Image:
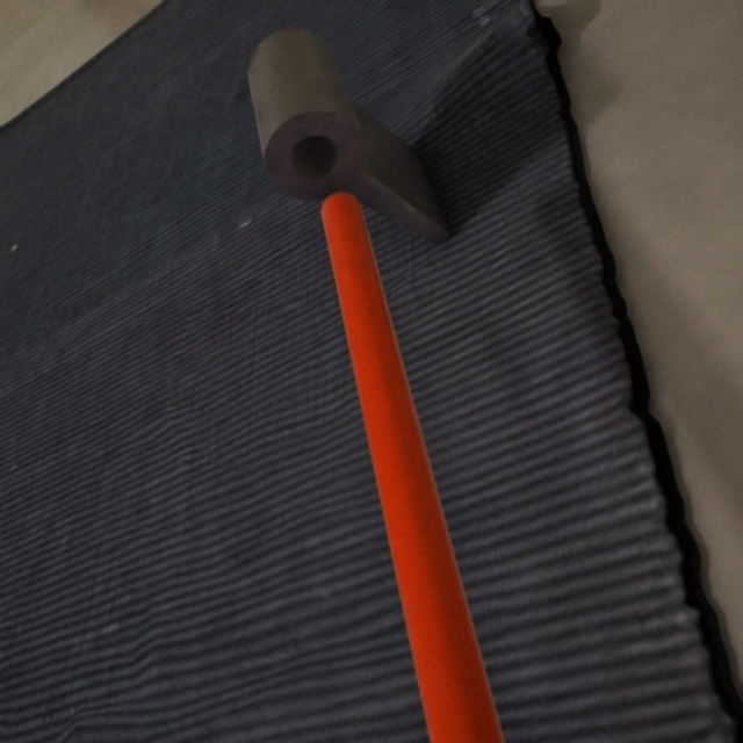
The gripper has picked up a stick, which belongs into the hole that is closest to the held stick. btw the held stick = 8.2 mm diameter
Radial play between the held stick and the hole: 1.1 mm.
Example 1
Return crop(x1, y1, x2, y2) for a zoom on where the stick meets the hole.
crop(220, 90, 450, 320)
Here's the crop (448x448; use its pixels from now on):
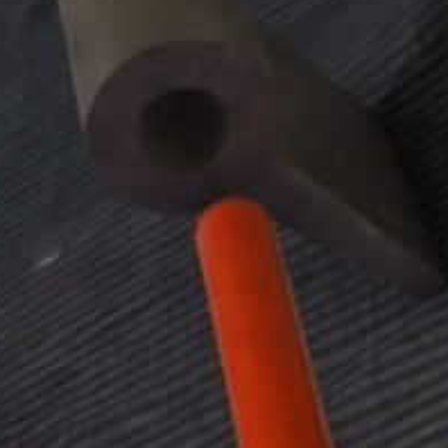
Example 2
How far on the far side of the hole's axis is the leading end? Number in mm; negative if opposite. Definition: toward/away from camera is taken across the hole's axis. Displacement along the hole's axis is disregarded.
4.5
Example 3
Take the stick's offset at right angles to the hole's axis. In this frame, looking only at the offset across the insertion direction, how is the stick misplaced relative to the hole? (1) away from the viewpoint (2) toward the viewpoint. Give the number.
1
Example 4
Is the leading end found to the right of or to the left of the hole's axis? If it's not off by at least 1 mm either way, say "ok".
right
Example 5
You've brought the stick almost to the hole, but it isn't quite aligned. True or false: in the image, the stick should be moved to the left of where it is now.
True
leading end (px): [234, 230]
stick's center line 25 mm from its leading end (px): [269, 379]
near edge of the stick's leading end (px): [225, 197]
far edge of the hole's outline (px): [195, 171]
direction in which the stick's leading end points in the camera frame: [-0.16, -0.69, 0.71]
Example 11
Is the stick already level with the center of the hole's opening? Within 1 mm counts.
no
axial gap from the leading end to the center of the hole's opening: 13.8 mm
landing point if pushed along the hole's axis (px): [214, 160]
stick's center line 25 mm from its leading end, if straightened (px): [277, 380]
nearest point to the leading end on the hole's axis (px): [203, 200]
